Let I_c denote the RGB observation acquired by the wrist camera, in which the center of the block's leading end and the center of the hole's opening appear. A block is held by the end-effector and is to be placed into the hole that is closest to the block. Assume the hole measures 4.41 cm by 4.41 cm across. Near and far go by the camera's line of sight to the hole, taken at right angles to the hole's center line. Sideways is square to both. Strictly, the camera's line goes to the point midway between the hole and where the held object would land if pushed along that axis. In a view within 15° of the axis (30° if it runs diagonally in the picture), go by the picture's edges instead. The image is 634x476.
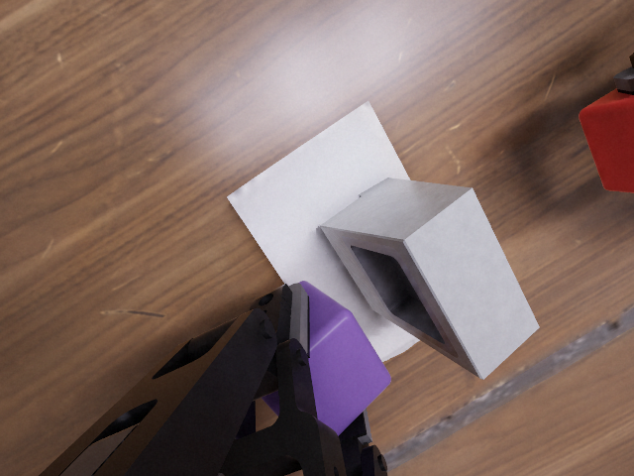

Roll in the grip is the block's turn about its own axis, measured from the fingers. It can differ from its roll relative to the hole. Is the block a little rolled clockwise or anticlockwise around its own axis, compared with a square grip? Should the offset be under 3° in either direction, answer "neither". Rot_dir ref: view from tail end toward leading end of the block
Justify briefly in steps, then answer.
Across its leading end, its midline runs from (324, 291) to (366, 355)
Square in the fingers, that would run from (324, 290) to (366, 355)
So it's rolled about 1° clockwise
Final answer: neither

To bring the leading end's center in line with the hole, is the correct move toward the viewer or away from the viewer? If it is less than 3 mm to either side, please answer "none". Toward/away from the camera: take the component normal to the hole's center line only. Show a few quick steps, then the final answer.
Leading end at (346, 325), hole at (392, 290)
Gap along the axis ≈ 25.8 mm
Pushed straight in, it lands at (391, 289)
Its miss has a component of 0.2 px away from the viewer
Scale that way ≈ 0.63 px/mm
Offset = 0.2 / 0.63 = 0.3 mm
Final answer: none

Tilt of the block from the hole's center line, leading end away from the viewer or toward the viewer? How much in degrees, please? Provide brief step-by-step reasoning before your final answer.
If it were straight, the block would be seen about 83° from end-on
It's seen about 80° from end-on
Its tail end leans 83 - 80 = 3° toward the viewer, so its leading end points away from the viewer
Final answer: Away, 3°

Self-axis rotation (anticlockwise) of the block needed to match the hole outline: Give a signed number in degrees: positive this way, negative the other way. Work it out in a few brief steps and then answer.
Across its leading end, its midline runs from (324, 291) to (366, 355)
Matched to the hole, that would run from (321, 289) to (370, 359)
So it's rolled about 10° clockwise
Final answer: 10

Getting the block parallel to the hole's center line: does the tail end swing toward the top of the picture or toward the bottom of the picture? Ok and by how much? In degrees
Up, 3°

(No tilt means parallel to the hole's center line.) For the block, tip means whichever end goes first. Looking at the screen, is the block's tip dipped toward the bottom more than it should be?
No

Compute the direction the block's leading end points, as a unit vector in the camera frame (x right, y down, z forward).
[0.76, -0.59, 0.27]

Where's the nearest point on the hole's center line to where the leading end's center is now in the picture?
(347, 326)

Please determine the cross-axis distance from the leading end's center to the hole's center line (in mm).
0.6 mm
